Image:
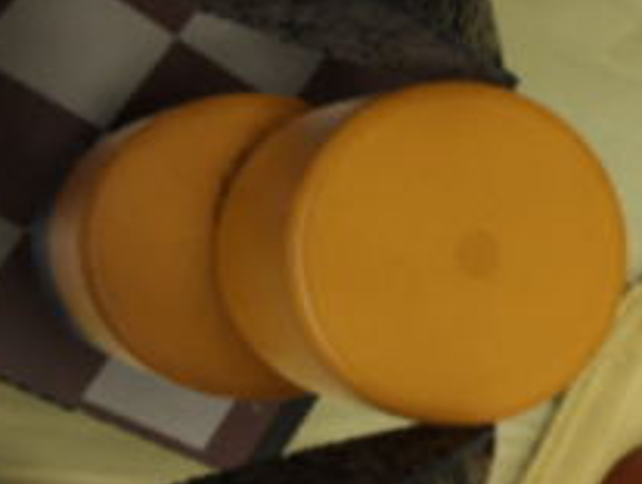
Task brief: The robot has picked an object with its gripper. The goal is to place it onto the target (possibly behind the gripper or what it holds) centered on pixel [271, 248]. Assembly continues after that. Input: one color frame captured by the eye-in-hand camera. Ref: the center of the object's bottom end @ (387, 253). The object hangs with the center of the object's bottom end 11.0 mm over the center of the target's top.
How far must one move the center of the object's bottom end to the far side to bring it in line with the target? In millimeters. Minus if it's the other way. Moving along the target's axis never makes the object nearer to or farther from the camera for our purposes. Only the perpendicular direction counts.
-15.6
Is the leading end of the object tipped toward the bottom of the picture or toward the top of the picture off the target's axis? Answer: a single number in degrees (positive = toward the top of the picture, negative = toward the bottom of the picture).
0
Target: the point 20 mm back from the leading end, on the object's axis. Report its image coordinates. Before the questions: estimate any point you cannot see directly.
(433, 254)
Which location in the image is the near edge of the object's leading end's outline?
(214, 247)
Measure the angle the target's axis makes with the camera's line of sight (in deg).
14
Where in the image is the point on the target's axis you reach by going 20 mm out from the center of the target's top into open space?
(306, 249)
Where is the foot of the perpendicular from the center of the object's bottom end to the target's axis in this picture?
(290, 248)
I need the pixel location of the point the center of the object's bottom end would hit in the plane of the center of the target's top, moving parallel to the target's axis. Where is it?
(366, 252)
